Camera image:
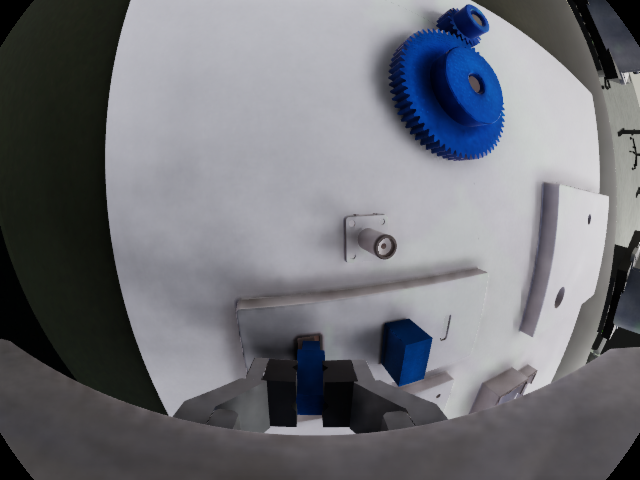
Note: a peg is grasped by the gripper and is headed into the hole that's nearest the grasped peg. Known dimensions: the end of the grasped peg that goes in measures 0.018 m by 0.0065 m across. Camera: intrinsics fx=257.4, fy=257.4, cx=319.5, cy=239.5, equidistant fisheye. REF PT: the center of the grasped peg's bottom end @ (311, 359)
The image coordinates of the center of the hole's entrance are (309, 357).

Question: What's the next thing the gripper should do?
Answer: Tilt the peg's rear end 9.9° right and 5.6° farther from the camera, pivoting on its leading end. Turn it 2.8° counterclockwise, as seen from its rear end. Then push it straight in.
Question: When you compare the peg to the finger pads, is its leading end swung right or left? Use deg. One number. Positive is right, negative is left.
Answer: 0.3
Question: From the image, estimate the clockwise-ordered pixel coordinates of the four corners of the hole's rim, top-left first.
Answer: (297, 338), (319, 335), (321, 374), (300, 377)
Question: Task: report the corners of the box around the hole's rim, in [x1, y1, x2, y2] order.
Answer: [297, 335, 321, 377]
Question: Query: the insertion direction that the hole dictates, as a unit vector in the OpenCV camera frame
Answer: [-0.22, -0.19, 0.96]
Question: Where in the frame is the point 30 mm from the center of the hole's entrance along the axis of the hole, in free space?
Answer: (328, 413)
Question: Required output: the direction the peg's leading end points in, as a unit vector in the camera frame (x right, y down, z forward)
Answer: [-0.03, -0.14, 0.99]
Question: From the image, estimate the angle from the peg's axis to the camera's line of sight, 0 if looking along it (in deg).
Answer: 34.9
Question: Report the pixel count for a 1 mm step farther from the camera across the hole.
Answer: 1.9
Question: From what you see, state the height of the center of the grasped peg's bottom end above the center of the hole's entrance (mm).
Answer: 1
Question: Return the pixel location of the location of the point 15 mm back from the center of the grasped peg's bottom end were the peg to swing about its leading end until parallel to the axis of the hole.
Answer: (319, 384)
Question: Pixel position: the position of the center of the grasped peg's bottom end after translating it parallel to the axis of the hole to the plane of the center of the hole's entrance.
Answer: (310, 357)
